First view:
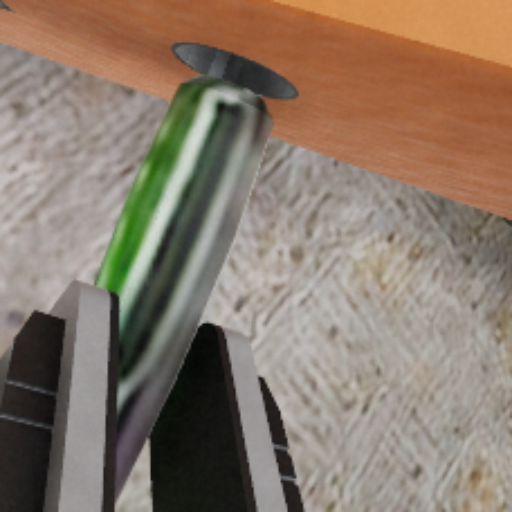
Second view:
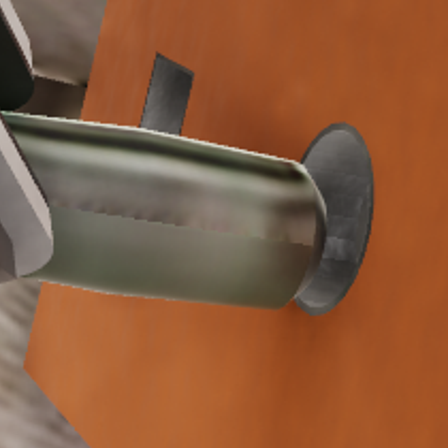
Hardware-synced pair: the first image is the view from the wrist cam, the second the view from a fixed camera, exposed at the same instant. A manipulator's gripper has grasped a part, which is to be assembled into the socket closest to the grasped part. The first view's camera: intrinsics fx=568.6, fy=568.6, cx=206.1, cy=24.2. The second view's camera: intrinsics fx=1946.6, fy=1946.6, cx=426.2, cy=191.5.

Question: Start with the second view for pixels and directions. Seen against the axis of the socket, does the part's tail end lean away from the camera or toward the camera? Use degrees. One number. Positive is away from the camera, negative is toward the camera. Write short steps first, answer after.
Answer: If it were straight, the part would be seen about 64° from end-on
It's seen about 65° from end-on
Its tail end leans 65 - 64 = 1° away from the camera, so its leading end points toward the camera
Answer: +1

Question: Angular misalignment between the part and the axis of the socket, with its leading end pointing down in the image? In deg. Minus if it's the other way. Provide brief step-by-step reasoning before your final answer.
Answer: Leading end at [303, 238]
30 mm back along its center line: [83, 205]
If it were straight, that would be at [85, 205]
The difference has a component of 0.9 px down in the image
At about 8.14 px/mm, that's 0.9 / 8.14 = 0.1 mm
Its tail end leans asin(0.1 / 30) = 0° that way
Answer: 0

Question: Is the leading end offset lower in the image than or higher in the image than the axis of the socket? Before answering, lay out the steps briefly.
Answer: Leading end at [303, 238], socket at [326, 218]
Gap along the axis ≈ 2.7 mm
Pushed straight in, it lands at [321, 241]
Its miss has a component of 23.5 px down in the image
Scale that way ≈ 7.64 px/mm
Offset = 23.5 / 7.64 = 3.1 mm
Answer: lower

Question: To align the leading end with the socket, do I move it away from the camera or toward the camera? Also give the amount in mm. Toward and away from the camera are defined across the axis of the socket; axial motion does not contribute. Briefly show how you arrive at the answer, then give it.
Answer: The second view: leading end at [303, 238], socket at [326, 218]
The first view: leading end at [231, 90], socket at [233, 72]
Let g be the gap along the axis, d the offset away from the second view's camera, and s the offset downward in the second view
s ≈ 3.1 mm
In the second view it looks 2.6 mm out along the axis: 0.89 g + 0.45 d = 2.6
In the first view it looks 0.8 mm across the axis (right is positive): -0.91 d + 0.41 s = 0.8
Solving: g = 2.7 mm, d = 0.5 mm
Answer: toward, 0.5 mm

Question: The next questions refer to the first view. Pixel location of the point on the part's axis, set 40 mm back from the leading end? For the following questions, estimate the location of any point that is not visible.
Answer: [147, 302]

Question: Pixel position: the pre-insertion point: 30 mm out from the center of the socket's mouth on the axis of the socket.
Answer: [174, 230]

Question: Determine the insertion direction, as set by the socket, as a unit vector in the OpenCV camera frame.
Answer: [0.36, -0.88, 0.30]

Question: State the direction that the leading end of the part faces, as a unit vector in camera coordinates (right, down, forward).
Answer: [0.38, -0.88, 0.29]

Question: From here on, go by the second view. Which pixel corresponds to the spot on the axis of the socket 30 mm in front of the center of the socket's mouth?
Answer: [111, 183]

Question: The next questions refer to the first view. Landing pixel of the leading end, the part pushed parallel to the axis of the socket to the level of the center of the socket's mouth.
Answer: [236, 77]

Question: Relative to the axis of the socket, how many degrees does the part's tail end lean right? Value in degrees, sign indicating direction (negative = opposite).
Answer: -1
